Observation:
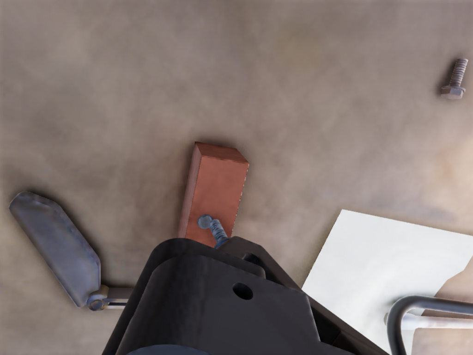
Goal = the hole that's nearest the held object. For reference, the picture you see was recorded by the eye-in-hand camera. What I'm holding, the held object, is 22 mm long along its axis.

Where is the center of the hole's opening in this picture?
(205, 221)

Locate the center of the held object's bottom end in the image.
(214, 223)

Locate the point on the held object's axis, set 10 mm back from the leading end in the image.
(220, 237)

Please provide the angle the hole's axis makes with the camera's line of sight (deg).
29

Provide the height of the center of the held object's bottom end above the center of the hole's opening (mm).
2.1

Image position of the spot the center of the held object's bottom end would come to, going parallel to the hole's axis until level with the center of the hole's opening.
(213, 221)

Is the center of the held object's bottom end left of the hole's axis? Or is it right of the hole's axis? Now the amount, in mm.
3.8 mm right

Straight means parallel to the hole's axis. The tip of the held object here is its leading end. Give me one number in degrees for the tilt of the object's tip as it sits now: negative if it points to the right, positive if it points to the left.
+5°

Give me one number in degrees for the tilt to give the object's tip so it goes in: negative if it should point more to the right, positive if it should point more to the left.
-5°

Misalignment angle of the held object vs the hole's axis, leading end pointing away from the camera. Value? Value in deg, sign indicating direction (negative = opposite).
-13

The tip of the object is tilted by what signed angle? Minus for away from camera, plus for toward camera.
+13°
